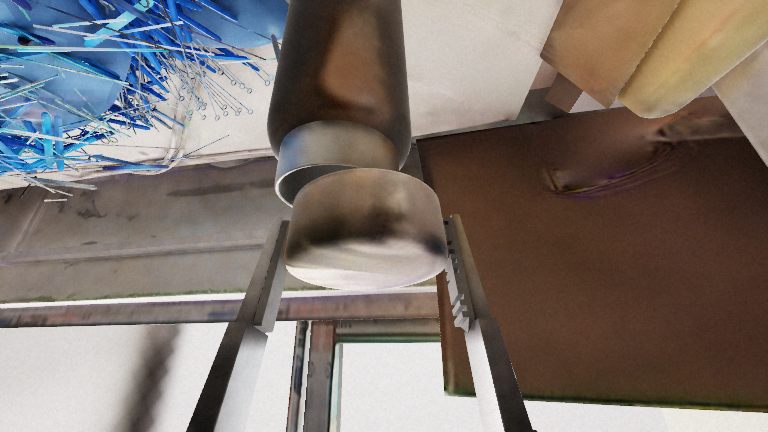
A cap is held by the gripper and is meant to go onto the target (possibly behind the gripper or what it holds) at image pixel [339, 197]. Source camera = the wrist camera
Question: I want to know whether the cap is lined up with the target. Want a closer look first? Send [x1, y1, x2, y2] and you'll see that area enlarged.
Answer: [170, 40, 510, 380]
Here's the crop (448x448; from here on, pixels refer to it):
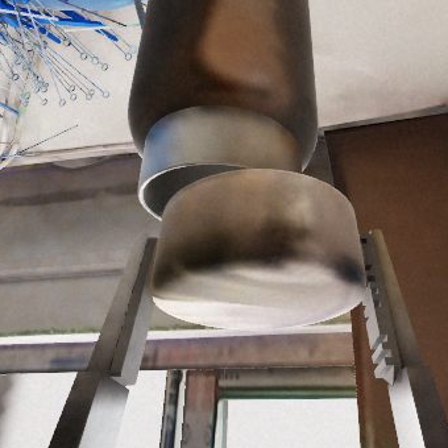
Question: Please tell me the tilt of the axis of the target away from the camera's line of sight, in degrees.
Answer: 64
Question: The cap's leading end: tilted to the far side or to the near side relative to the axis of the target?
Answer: Far side
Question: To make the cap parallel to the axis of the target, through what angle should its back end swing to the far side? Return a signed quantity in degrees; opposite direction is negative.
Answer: 8
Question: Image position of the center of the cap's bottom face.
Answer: (260, 231)
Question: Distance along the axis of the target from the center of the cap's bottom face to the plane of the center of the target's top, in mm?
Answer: 9 mm
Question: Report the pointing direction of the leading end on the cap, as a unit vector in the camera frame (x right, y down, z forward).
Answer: [-0.04, -0.86, 0.51]
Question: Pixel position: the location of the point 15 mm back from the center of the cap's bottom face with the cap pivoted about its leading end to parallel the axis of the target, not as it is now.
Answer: (260, 271)
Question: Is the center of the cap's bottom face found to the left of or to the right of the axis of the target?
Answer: Right
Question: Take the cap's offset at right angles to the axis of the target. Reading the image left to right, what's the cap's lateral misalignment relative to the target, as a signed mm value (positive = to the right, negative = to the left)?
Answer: +14 mm
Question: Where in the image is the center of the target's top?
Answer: (223, 207)
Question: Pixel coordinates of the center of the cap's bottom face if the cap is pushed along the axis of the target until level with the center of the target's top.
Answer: (260, 208)
